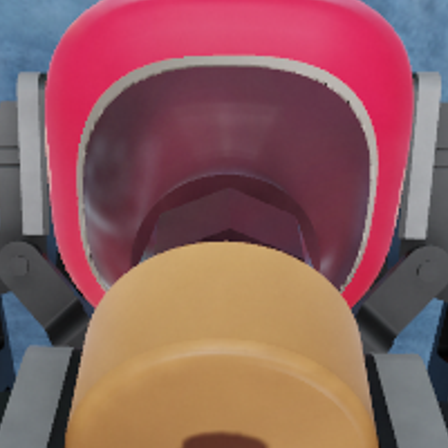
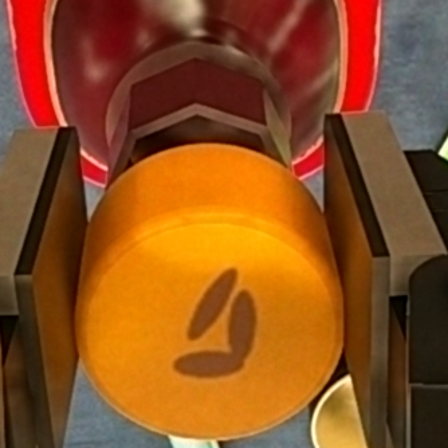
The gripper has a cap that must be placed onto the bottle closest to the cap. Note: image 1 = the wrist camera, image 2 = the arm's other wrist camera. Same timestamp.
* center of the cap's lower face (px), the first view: (221, 363)
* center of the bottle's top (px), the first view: (225, 325)
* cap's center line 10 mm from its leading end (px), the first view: (219, 422)
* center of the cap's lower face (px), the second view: (207, 256)
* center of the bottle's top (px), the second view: (200, 189)
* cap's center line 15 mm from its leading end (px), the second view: (210, 321)
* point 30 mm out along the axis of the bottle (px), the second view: (203, 330)
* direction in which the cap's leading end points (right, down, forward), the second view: [-0.04, -0.43, 0.90]
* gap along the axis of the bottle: 13 mm
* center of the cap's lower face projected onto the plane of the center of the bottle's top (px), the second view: (205, 202)
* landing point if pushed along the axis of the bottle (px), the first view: (220, 310)

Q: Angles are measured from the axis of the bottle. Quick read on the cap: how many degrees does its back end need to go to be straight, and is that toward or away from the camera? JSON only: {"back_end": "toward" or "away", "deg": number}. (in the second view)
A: {"back_end": "away", "deg": 6}

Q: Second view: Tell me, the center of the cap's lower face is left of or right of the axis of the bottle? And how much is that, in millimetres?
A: right, 1 mm

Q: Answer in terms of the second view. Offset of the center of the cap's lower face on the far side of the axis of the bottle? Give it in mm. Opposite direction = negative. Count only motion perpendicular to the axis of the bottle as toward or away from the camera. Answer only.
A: 2

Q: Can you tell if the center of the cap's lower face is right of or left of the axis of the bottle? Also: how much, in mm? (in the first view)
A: left, 1 mm
